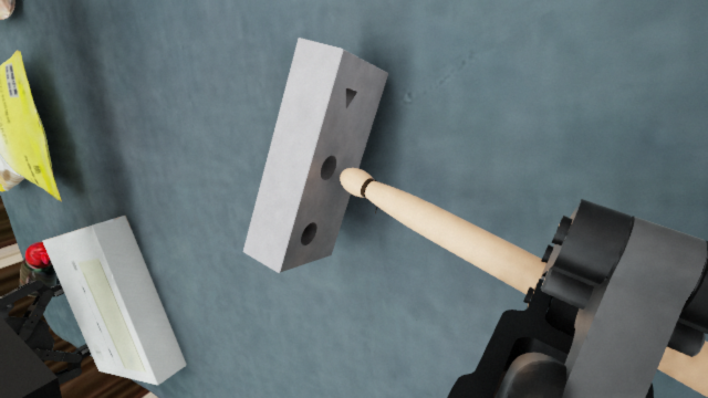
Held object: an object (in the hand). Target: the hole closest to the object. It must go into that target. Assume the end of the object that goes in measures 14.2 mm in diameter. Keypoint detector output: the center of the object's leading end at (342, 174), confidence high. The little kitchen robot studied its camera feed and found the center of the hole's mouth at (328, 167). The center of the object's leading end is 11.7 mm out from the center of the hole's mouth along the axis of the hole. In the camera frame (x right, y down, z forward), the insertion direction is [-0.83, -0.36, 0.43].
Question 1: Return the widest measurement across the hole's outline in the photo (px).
26 px
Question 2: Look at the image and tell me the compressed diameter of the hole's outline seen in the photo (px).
13 px
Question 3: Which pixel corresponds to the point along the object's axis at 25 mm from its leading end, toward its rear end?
(375, 191)
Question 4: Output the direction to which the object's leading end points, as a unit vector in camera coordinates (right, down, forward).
[-0.71, -0.41, 0.58]
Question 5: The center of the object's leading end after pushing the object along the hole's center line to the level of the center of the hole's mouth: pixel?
(326, 167)
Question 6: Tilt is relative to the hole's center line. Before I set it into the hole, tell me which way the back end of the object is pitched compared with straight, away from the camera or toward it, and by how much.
Toward the camera by 10°
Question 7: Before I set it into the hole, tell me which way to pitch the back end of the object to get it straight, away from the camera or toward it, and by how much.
Away from the camera by 10°
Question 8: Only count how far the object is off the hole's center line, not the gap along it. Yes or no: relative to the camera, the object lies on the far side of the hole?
No
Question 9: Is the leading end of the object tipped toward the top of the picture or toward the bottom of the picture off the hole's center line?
Up
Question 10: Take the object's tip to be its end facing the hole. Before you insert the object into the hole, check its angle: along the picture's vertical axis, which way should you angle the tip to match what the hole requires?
Down
